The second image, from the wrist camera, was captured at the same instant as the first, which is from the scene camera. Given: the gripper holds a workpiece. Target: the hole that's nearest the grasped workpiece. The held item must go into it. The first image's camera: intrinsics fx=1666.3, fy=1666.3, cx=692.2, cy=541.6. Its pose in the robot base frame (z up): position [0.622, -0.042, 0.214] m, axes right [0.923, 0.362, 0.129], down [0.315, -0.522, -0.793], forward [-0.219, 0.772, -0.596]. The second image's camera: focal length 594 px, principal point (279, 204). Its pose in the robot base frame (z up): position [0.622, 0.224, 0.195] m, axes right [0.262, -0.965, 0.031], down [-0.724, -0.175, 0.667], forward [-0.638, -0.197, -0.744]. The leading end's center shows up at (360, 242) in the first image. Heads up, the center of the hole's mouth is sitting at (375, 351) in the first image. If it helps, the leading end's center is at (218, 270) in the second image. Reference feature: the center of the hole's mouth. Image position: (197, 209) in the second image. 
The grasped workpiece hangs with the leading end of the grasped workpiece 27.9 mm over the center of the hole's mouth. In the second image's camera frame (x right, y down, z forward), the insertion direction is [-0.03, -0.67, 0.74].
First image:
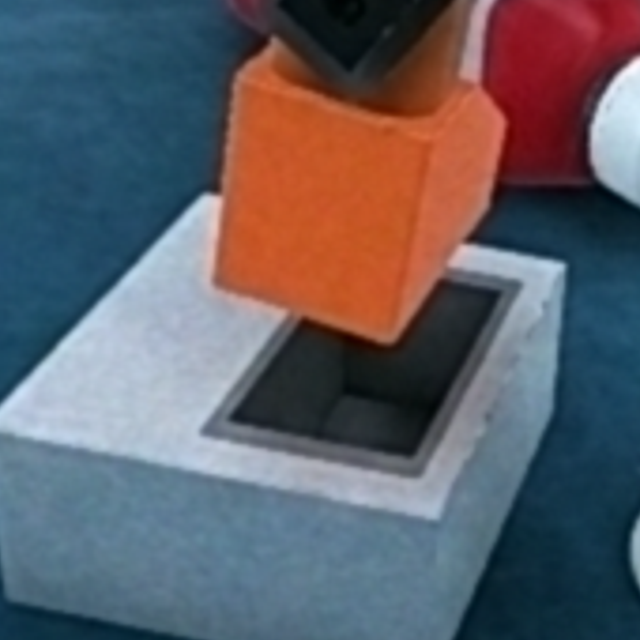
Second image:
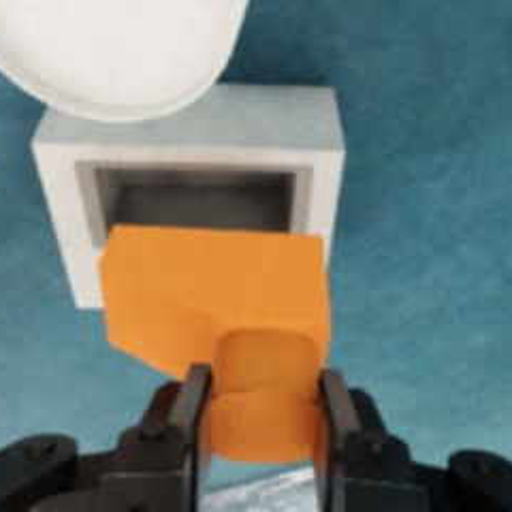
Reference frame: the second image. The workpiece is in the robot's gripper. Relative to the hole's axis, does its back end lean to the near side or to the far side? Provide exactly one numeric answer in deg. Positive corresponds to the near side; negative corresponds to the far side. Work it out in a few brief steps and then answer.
Leading end at (218, 270)
30 mm back along its center line: (208, 340)
If it were straight, that would be at (214, 350)
The difference has a component of 8.4 px to the near side
At about 2.11 px/mm, that's 8.4 / 2.11 = 4.0 mm
Its back end leans asin(4.0 / 30) = 8° that way, so its leading end points to the far side
So: 8

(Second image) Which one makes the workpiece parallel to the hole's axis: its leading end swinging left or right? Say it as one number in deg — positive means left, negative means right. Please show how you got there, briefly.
Leading end at (218, 270)
30 mm back along its center line: (208, 340)
If it were straight, that would be at (214, 350)
The difference has a component of 6.4 px left
At about 3.61 px/mm, that's 6.4 / 3.61 = 1.8 mm
Its back end leans asin(1.8 / 30) = 3° that way, so its leading end points right
So: 3

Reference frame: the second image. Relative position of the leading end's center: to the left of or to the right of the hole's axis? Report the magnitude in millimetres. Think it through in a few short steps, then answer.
Leading end at (218, 270), hole at (197, 209)
Gap along the axis ≈ 27.9 mm
Pushed straight in, it lands at (222, 211)
Its miss has a component of 24.9 px right
Scale that way ≈ 2.86 px/mm
Offset = 24.9 / 2.86 = 8.7 mm
So: 8.7 mm right

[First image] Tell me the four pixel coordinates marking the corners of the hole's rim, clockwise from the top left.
(344, 259), (504, 290), (413, 459), (224, 421)

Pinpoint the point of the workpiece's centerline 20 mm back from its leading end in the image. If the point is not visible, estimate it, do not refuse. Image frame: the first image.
(378, 142)

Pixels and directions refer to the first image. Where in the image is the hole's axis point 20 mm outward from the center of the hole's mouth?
(377, 260)

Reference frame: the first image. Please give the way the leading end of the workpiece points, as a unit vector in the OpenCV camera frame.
[-0.27, 0.78, 0.56]

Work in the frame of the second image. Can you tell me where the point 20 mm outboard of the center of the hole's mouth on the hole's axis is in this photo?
(193, 250)

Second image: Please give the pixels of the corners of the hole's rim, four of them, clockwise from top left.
(92, 167), (296, 172), (289, 245), (108, 243)

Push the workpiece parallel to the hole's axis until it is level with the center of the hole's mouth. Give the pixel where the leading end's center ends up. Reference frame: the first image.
(359, 372)

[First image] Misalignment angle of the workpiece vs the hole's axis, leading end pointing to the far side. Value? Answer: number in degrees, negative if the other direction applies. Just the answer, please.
0
